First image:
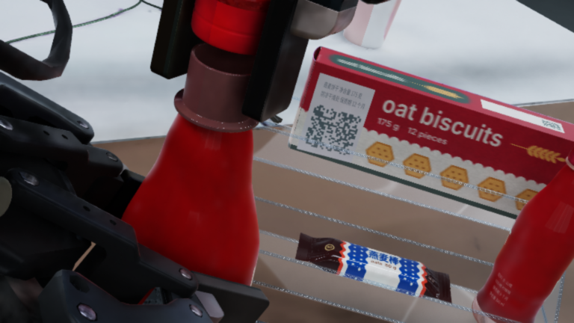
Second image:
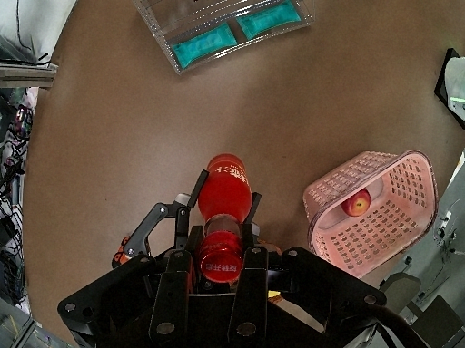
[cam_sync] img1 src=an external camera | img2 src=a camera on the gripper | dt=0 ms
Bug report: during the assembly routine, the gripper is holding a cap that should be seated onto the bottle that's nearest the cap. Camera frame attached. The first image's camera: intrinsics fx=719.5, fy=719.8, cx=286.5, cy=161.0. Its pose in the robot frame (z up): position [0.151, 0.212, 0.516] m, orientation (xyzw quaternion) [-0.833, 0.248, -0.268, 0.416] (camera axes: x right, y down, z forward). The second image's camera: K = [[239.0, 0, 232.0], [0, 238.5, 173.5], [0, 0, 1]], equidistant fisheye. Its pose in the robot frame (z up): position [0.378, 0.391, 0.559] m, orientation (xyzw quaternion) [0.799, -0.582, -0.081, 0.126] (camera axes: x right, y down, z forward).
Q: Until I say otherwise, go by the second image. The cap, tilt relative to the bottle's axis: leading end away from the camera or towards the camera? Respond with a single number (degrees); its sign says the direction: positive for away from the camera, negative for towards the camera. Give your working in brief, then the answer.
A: Leading end at (222, 248)
10 mm back along its center line: (221, 258)
If it were straight, that would be at (221, 258)
The difference has a component of 0.0 px towards the camera
At about 1.28 px/mm, that's 0.0 / 1.28 = 0.0 mm
Its tail end leans asin(0.0 / 10) = 0° that way
=> 0
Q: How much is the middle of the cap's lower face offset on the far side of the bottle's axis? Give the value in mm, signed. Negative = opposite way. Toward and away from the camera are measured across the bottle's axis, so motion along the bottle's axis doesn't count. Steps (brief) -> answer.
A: The second image: leading end at (222, 248), bottle at (223, 244)
The first image: leading end at (235, 35), bottle at (229, 57)
Let g be the gap along the axis, d the offset away from the second image's camera, and s the offset to the right in the second image
s ≈ -0.5 mm
In the second image it looks 2.6 mm out along the axis: 0.56 g + 0.83 d = 2.6
In the first image it looks 7.3 mm out along the axis: 0.91 g - 0.34 d - 0.22 s = 7.3
Solving: g = 7.2 mm, d = -1.8 mm
=> -1.8
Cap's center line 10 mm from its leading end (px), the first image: (242, 4)
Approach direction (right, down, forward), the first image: [-0.24, 0.83, 0.51]
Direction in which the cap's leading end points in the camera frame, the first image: [-0.24, 0.83, 0.51]
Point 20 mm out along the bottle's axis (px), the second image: (222, 263)
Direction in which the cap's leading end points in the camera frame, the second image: [-0.01, -0.29, 0.96]
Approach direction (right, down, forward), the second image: [-0.02, -0.30, 0.96]
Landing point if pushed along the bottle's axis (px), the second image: (222, 242)
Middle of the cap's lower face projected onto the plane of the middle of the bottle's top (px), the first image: (231, 56)
